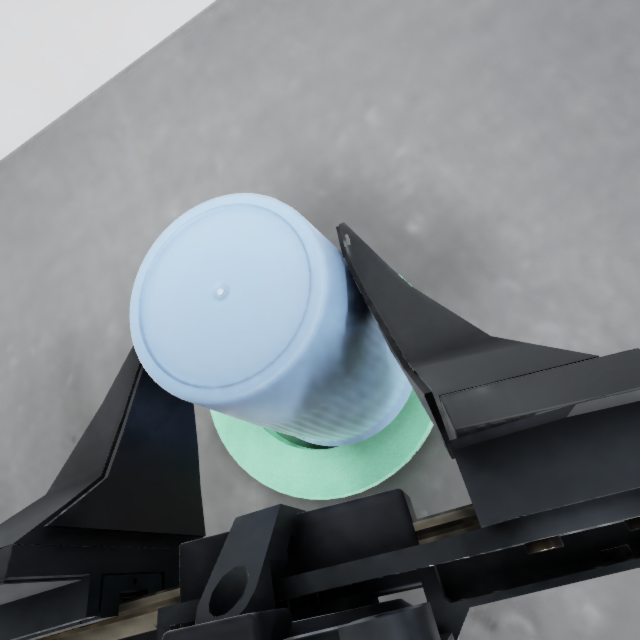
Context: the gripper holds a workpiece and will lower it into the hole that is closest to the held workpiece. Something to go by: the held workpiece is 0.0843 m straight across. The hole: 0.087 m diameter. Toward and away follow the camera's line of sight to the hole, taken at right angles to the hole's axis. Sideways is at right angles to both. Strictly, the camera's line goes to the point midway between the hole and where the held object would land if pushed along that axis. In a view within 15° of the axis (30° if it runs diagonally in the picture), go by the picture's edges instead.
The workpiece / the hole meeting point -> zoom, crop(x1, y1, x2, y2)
crop(200, 160, 550, 510)
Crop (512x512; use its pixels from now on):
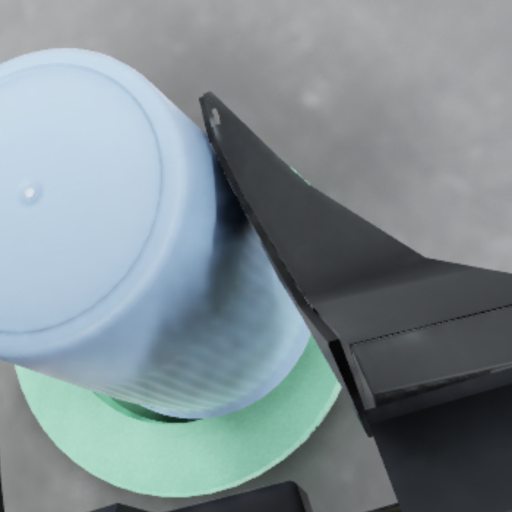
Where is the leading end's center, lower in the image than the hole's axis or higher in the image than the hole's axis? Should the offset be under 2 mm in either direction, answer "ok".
Higher
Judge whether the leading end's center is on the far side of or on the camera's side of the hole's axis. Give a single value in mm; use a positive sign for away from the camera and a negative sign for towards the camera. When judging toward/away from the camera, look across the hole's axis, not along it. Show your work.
Leading end at (193, 290), hole at (167, 300)
Gap along the axis ≈ 11.0 mm
Pushed straight in, it lands at (201, 296)
Its miss has a component of 28.0 px towards the camera
Scale that way ≈ 2.59 px/mm
Offset = 28.0 / 2.59 = 10.8 mm
Answer: -10.8
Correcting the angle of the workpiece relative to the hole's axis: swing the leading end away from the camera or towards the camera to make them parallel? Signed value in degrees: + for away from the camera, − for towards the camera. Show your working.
Leading end at (193, 290)
50 mm back along its center line: (142, 259)
If it were straight, that would be at (141, 258)
The difference has a component of 1.1 px towards the camera
At about 3.41 px/mm, that's 1.1 / 3.41 = 0.3 mm
Its rear end leans asin(0.3 / 50) = 0° that way
Answer: 0
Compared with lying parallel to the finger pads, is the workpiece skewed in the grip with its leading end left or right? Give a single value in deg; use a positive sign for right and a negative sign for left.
1
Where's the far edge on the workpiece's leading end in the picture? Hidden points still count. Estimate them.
(98, 239)
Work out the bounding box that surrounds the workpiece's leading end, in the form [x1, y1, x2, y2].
[82, 176, 317, 417]
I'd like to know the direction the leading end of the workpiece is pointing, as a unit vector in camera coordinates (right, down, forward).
[0.30, 0.26, 0.92]
